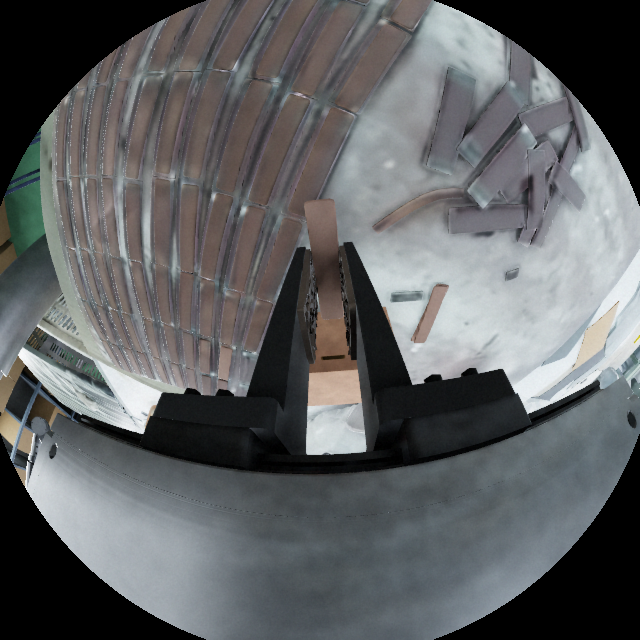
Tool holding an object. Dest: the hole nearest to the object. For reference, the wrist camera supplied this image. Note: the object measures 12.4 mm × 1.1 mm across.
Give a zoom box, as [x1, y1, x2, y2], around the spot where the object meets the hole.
[240, 250, 390, 400]
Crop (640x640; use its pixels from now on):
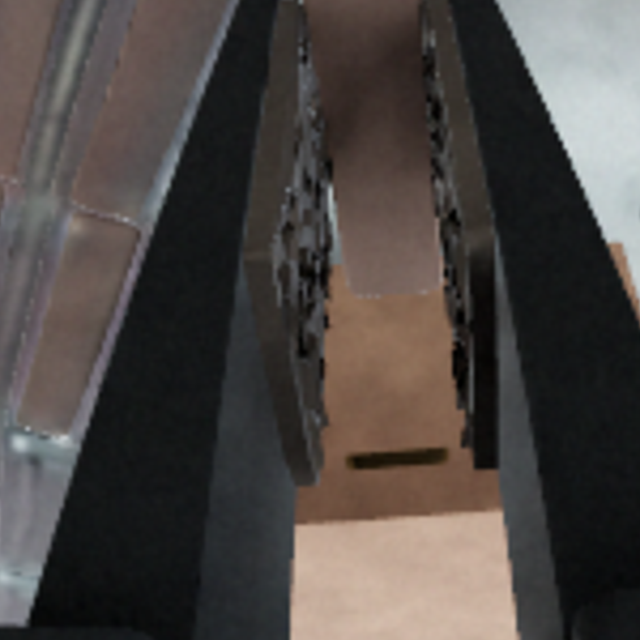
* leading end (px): (395, 295)
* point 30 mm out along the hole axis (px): (379, 320)
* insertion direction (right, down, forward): [0.12, 0.71, 0.70]
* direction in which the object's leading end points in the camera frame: [0.11, 0.71, 0.69]
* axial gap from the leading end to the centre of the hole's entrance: 30.3 mm
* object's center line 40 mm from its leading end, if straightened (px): (363, 22)
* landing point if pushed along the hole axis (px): (410, 437)

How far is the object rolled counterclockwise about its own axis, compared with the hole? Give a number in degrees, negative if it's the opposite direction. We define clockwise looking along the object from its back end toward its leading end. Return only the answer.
0

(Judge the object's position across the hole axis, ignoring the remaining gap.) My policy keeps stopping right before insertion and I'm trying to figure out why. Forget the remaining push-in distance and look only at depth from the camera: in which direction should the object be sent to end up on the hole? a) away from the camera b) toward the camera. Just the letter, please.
b
